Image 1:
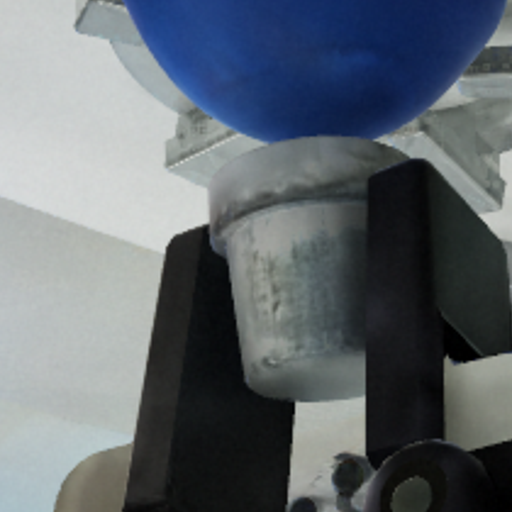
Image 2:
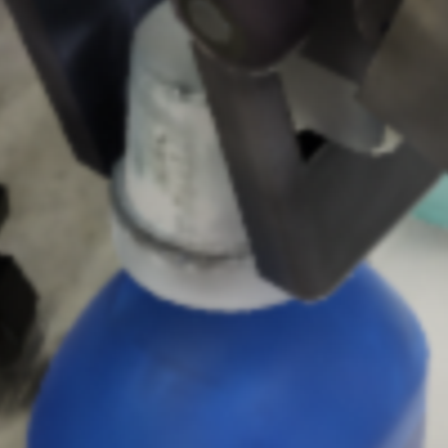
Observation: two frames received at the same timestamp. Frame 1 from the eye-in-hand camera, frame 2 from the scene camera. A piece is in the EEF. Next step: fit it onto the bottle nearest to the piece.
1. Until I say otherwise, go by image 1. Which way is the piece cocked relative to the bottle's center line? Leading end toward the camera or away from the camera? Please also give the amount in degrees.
0°

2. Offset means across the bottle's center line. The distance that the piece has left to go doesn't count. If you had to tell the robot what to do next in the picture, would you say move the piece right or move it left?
I'd say move it left.

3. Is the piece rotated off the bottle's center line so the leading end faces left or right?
left

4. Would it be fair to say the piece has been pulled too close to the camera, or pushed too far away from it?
pushed

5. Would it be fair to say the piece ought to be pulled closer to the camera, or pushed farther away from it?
pulled
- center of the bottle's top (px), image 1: (277, 117)
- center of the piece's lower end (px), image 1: (314, 184)
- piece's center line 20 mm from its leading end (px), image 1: (327, 342)
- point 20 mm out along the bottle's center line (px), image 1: (262, 271)
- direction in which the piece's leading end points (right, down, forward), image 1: [-0.07, -0.85, 0.53]
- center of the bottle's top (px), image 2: (214, 312)
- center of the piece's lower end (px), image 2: (232, 230)
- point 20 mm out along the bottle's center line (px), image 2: (216, 187)
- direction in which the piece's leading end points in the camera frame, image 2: [0.12, 0.63, 0.77]
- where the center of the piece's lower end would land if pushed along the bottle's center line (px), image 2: (231, 272)
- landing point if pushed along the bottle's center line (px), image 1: (318, 133)

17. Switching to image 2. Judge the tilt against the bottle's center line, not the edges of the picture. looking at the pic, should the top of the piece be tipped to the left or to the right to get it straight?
right

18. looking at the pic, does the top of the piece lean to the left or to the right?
left

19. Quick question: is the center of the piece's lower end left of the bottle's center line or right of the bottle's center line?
right
